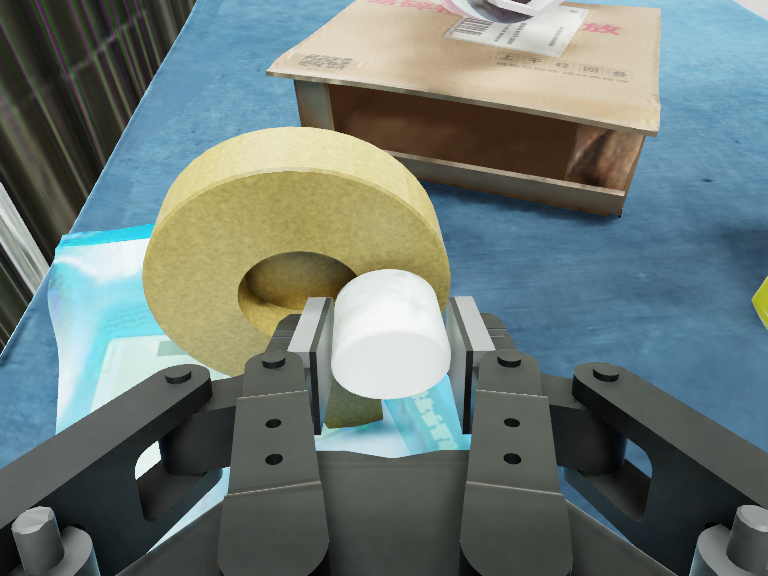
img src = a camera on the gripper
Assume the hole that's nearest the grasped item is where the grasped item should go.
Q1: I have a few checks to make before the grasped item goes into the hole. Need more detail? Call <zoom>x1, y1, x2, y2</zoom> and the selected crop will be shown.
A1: <zoom>180, 90, 620, 530</zoom>
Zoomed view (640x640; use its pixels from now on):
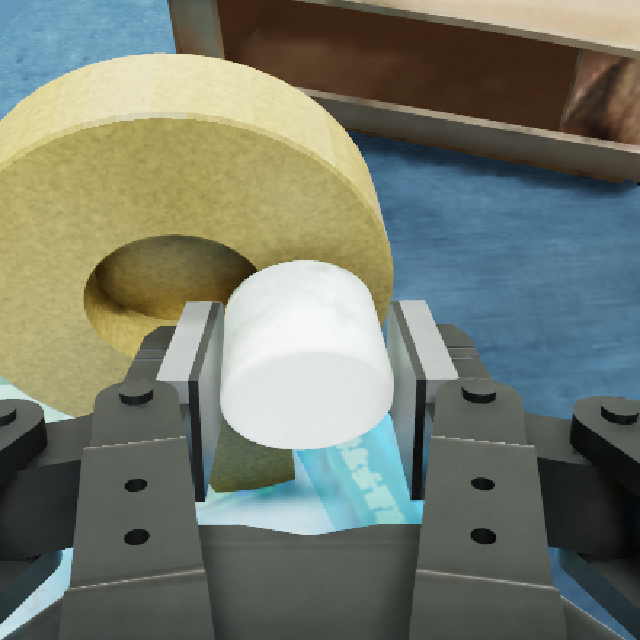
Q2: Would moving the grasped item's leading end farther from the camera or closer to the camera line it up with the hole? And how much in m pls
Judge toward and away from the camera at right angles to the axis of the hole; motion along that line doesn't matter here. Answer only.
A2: 0.001 m closer
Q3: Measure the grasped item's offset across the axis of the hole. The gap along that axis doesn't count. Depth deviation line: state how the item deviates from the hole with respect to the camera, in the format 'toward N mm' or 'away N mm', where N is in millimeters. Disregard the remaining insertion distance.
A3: away 1 mm
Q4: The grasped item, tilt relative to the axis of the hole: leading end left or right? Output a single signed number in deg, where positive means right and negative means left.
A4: +1
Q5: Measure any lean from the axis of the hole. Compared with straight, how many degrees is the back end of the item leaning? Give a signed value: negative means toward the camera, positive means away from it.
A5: +2°
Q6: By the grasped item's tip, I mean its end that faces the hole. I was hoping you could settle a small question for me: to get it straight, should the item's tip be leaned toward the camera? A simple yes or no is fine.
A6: No
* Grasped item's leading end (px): [299, 312]
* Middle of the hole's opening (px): [177, 305]
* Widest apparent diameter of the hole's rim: 184 px
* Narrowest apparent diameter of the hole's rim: 130 px
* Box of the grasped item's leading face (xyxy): [225, 258, 373, 358]
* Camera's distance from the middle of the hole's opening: 17.0 cm
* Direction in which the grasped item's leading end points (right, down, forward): [-0.07, -0.72, 0.69]
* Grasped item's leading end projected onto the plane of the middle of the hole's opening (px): [298, 301]
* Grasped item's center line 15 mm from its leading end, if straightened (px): [306, 366]
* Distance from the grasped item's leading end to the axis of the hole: 0.025 m
